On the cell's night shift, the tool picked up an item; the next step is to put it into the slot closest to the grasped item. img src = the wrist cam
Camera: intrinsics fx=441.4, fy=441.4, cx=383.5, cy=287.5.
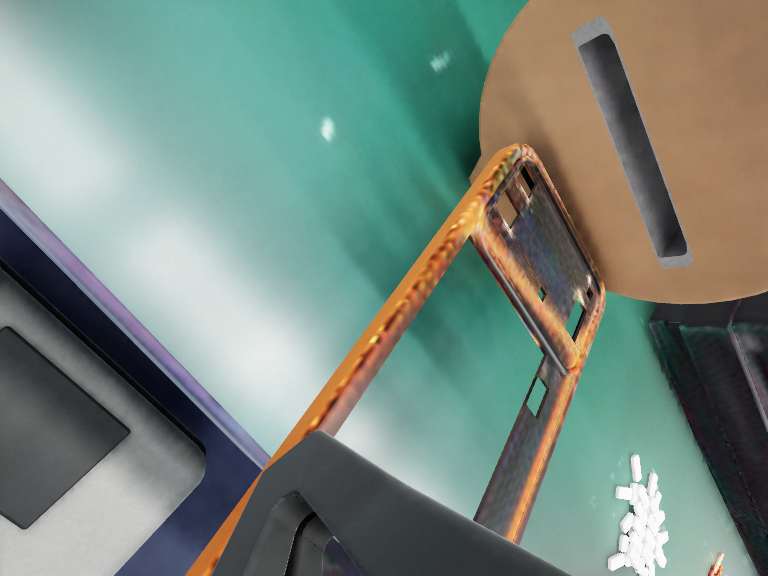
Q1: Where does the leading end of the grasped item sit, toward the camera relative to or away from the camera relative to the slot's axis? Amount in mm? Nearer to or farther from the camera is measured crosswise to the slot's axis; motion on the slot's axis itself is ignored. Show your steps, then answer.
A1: Leading end at [562, 221], slot at [636, 156]
Gap along the axis ≈ 10.4 mm
Pushed straight in, it lands at [574, 208]
Its miss has a component of 79.1 px away from the camera
Scale that way ≈ 2.53 px/mm
Offset = 79.1 / 2.53 = 31.3 mm
Answer: away, 31.3 mm
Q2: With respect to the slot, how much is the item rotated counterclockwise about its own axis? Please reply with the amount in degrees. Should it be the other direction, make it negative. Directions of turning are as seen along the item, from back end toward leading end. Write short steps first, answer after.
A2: Across its leading end, its midline runs from [552, 223] to [573, 219]
Matched to the slot, that would run from [552, 224] to [573, 219]
So it's rolled about 2° clockwise
Answer: -2
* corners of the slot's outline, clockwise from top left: [577, 47], [609, 29], [690, 254], [658, 258]
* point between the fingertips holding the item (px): [301, 458]
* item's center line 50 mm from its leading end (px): [516, 313]
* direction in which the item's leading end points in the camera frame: [0.52, -0.68, 0.52]
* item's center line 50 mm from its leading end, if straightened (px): [493, 297]
